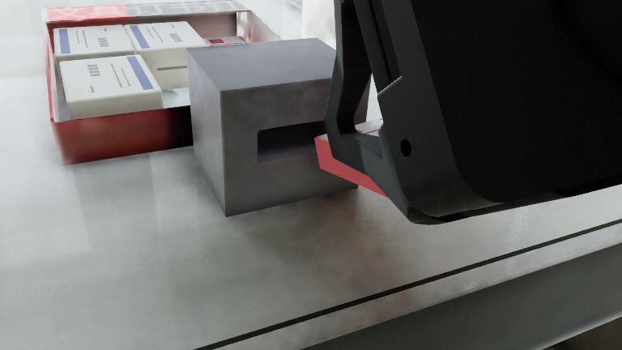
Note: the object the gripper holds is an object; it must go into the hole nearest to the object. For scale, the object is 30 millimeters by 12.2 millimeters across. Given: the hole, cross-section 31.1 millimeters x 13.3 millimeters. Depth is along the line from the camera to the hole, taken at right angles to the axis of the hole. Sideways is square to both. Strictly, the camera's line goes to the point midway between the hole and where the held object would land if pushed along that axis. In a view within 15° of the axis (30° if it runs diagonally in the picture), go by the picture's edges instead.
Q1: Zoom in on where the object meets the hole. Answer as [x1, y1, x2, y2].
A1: [180, 10, 430, 260]
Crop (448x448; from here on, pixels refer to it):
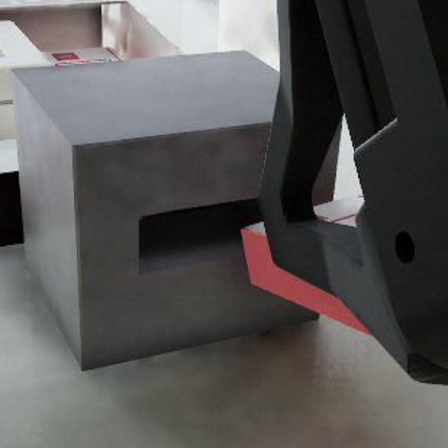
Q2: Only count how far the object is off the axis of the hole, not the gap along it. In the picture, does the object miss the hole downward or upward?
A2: It misses upward in the picture.
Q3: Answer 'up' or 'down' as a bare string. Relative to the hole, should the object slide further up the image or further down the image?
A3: down
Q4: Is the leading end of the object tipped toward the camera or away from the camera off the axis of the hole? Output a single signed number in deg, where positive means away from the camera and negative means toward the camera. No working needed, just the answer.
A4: 13.9
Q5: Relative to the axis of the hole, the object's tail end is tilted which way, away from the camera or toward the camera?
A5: Toward
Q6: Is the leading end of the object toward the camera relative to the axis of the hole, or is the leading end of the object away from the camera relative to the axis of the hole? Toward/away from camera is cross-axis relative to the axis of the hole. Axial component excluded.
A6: Away
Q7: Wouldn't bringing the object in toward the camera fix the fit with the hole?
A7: Yes
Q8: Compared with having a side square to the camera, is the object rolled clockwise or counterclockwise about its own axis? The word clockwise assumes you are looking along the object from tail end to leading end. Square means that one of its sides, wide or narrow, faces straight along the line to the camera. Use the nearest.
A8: Counterclockwise
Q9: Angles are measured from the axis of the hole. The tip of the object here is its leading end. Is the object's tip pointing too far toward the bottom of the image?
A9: Yes
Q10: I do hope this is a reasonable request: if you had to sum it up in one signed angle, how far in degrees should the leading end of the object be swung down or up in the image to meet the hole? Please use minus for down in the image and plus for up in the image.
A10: +11.7°
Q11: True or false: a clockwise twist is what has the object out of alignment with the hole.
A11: False
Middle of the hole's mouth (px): (209, 233)
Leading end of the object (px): (307, 237)
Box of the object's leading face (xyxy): [239, 192, 370, 283]
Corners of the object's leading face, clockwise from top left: (239, 228), (362, 192), (370, 244), (250, 283)
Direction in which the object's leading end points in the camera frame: [-0.41, -0.20, 0.89]
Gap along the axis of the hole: 5.2 mm
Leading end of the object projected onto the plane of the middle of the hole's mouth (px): (295, 226)
